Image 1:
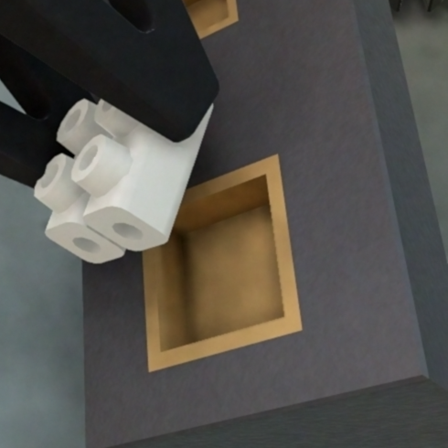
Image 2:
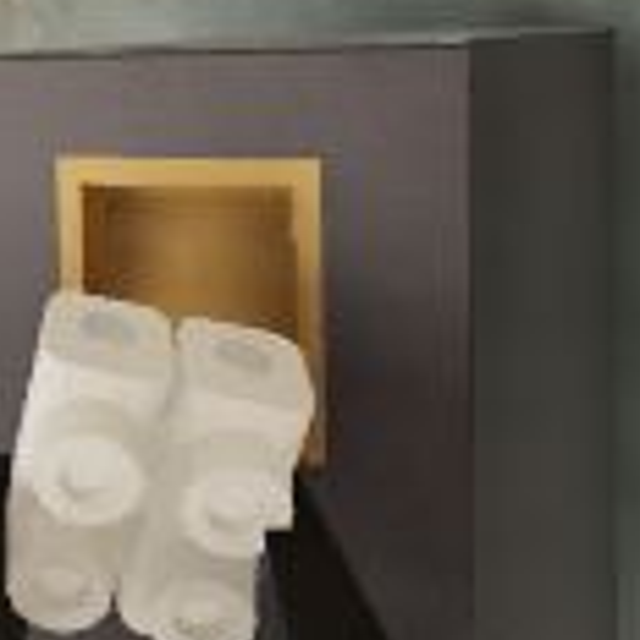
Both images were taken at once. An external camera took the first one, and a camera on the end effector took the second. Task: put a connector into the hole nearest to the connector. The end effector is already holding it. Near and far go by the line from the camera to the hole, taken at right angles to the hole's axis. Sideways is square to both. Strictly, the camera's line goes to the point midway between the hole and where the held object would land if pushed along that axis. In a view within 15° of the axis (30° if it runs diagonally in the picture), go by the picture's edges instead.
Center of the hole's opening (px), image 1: (213, 263)
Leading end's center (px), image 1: (154, 187)
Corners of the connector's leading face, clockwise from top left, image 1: (139, 142), (218, 105), (173, 240), (93, 265)
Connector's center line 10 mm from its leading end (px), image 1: (103, 153)
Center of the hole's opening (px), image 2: (185, 304)
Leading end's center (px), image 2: (142, 426)
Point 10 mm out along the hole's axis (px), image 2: (162, 333)
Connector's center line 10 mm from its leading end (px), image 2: (144, 509)
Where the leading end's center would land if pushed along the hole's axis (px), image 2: (182, 365)
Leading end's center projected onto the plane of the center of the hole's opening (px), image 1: (212, 226)

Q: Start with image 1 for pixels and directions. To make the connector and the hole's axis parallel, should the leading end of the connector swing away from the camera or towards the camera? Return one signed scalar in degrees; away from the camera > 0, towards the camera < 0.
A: +21

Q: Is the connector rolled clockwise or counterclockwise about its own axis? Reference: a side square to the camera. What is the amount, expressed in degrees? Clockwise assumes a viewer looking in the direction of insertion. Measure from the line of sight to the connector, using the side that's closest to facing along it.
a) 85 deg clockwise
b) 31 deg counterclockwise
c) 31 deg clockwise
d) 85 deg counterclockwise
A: b

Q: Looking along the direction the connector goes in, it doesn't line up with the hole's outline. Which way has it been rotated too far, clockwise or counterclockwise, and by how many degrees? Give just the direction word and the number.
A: clockwise 16

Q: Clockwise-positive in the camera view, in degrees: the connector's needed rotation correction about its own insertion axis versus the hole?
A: -16°

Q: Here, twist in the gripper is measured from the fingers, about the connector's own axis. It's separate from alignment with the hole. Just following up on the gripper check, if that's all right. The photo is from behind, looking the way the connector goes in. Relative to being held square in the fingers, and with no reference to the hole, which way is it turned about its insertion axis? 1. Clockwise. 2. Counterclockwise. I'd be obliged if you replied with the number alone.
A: 1

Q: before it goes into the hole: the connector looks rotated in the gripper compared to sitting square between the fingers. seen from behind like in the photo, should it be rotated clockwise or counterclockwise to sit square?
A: counterclockwise

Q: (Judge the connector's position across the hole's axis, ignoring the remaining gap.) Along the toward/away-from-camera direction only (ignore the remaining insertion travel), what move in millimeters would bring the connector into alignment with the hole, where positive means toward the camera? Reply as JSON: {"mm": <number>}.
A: {"mm": 4.3}

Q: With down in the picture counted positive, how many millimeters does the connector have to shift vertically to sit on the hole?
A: 4.8 mm

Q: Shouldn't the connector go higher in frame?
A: No
